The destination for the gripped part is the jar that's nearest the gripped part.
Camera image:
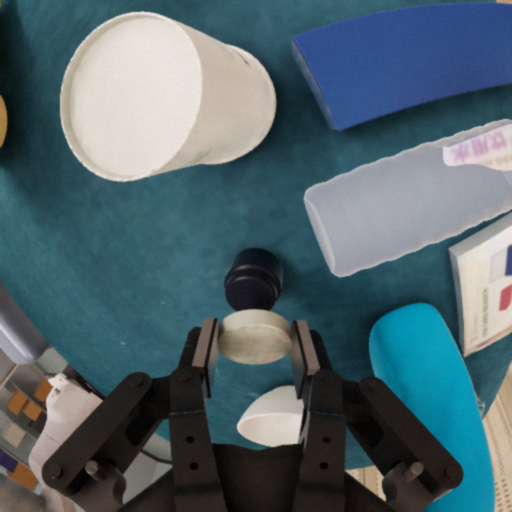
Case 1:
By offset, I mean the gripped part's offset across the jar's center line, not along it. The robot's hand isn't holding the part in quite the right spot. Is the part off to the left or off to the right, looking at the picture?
It's off to the right.

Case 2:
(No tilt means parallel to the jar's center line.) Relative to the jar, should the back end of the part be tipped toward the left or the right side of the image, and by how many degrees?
Toward the left side, 10 degrees

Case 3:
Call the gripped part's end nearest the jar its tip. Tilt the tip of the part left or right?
Right

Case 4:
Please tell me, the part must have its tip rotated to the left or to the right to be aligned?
To the right.

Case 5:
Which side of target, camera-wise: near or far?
Near.

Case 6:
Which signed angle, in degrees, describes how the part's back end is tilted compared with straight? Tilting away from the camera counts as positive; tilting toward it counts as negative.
+6°

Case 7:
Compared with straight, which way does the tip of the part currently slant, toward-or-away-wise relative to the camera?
Toward the camera

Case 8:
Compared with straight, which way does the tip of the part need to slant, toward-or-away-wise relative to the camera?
Away from the camera
